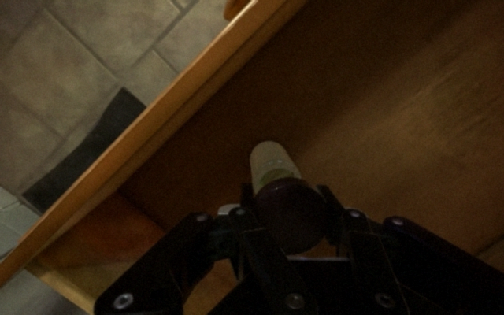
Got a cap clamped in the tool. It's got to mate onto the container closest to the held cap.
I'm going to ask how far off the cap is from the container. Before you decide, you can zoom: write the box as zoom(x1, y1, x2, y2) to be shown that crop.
zoom(210, 110, 360, 260)
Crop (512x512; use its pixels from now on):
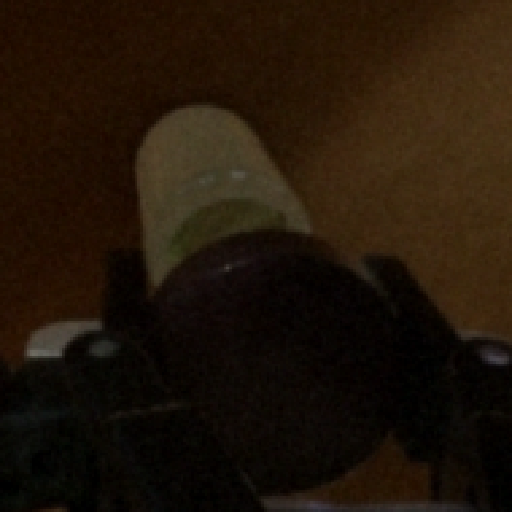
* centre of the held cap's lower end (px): [264, 347]
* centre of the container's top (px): [235, 268]
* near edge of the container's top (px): [210, 194]
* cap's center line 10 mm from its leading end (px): [274, 376]
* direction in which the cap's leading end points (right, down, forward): [-0.03, -0.26, 0.96]
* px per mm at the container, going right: 4.3
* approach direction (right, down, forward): [-0.03, -0.27, 0.96]
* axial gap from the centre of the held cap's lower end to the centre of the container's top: 51 mm
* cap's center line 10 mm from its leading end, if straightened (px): [274, 376]
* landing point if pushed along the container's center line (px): [227, 241]
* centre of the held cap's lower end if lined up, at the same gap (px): [274, 380]
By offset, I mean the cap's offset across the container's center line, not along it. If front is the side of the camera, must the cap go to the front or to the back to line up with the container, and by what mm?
To the back, 7 mm.
